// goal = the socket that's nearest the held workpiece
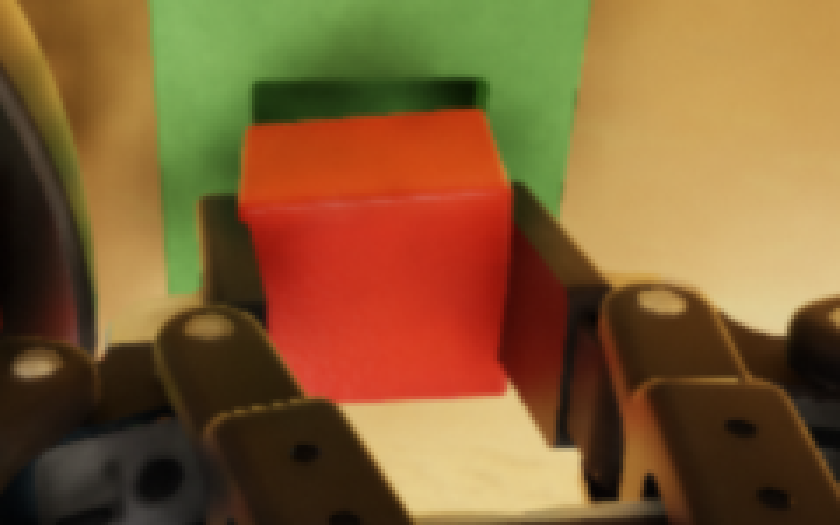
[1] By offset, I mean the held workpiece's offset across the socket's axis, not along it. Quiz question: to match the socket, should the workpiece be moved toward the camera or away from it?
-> Toward it
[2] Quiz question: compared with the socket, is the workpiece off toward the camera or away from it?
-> Away from it
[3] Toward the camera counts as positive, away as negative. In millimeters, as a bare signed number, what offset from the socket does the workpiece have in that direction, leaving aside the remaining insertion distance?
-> -1.5
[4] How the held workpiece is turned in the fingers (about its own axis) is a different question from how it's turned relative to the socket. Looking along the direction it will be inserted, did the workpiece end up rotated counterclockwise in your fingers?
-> Yes
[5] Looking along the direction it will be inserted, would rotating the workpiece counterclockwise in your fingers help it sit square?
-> No
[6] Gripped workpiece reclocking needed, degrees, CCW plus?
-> -6°
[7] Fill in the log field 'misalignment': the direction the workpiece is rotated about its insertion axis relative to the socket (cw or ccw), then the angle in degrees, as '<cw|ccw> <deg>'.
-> ccw 5
